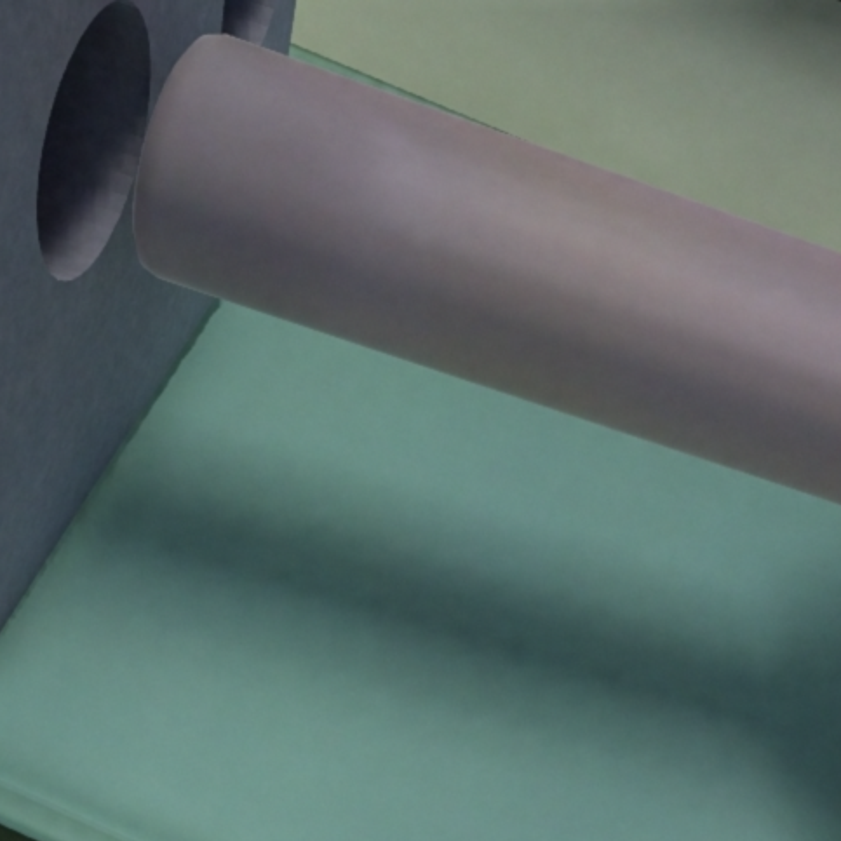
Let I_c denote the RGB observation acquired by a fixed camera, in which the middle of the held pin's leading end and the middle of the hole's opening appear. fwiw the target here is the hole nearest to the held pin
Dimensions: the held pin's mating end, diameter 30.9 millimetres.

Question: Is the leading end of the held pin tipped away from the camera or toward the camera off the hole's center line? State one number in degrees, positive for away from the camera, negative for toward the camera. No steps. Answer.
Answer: -1

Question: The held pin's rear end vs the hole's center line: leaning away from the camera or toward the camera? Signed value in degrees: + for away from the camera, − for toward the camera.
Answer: +1

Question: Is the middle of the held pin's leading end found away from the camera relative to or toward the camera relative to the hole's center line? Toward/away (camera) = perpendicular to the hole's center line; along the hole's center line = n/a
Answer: Away

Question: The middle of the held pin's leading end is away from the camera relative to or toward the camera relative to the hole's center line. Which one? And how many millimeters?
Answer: 4.1 mm away

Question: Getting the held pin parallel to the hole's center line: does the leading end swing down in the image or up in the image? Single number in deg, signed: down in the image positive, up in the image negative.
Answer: +1
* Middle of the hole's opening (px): (97, 144)
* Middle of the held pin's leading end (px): (171, 151)
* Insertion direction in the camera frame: [-0.95, -0.29, -0.07]
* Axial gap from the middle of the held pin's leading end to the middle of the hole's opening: 7.5 mm
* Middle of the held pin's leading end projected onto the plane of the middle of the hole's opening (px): (112, 132)
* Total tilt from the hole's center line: 2 degrees
